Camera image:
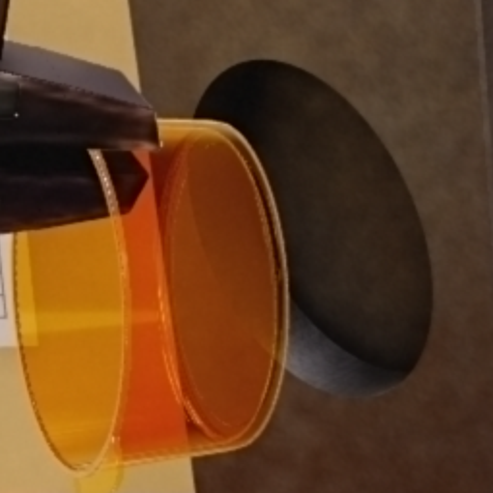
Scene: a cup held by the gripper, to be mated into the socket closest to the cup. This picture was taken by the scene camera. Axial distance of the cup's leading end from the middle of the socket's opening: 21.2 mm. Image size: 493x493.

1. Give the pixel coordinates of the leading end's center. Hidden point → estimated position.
(224, 284)
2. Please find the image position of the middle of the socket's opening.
(303, 231)
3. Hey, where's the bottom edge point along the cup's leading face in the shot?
(244, 447)
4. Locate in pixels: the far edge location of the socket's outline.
(213, 273)
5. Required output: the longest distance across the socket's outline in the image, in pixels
360 px
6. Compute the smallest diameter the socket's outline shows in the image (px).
211 px
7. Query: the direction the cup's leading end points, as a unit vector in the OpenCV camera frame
[0.94, -0.06, 0.35]
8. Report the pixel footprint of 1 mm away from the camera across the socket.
2.4
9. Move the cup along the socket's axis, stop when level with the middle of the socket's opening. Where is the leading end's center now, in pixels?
(290, 253)
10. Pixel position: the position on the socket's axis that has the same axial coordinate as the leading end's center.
(237, 262)
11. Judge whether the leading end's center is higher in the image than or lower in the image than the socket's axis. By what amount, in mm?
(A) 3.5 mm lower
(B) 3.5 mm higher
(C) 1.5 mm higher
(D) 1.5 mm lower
A
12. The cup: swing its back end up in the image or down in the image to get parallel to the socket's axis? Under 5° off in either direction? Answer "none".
down
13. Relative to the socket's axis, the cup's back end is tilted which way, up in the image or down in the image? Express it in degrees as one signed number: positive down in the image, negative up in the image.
-20
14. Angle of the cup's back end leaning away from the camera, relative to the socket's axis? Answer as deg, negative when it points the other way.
10
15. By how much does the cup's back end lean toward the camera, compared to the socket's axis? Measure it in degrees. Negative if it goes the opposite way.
-10
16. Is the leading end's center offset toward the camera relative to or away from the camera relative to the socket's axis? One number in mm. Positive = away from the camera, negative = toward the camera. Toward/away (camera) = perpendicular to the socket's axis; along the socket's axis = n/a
8.9
